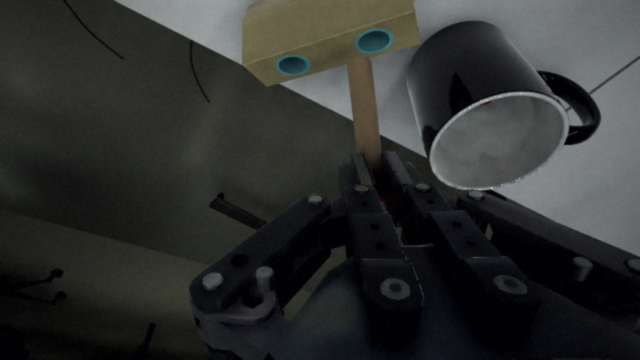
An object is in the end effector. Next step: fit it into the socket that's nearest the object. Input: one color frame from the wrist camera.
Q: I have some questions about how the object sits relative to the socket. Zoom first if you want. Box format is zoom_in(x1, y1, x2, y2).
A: zoom_in(270, 0, 420, 150)
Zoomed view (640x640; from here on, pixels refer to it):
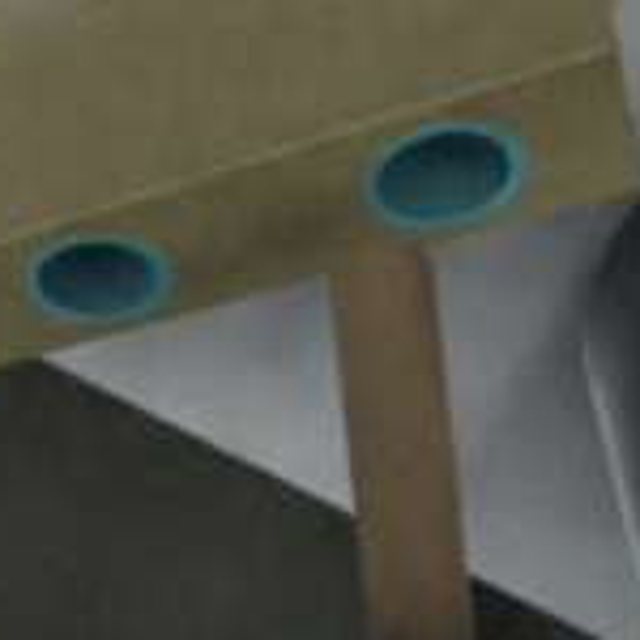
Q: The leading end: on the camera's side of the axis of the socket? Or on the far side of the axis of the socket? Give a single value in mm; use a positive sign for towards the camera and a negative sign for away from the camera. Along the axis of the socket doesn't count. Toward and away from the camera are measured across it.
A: 2.0
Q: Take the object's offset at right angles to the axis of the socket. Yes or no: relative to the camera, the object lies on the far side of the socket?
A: No
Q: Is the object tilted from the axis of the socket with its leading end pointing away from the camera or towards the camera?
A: Away
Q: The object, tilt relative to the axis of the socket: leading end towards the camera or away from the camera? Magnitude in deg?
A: 7 degrees away
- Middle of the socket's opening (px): (442, 178)
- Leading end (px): (381, 277)
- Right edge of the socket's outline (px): (510, 166)
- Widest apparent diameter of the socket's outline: 136 px
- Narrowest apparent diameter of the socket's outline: 84 px
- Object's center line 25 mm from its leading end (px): (398, 428)
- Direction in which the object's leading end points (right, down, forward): [-0.04, -0.92, 0.38]
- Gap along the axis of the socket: 15.5 mm
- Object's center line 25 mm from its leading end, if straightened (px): (396, 441)
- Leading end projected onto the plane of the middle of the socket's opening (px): (372, 181)
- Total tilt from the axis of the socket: 8 degrees
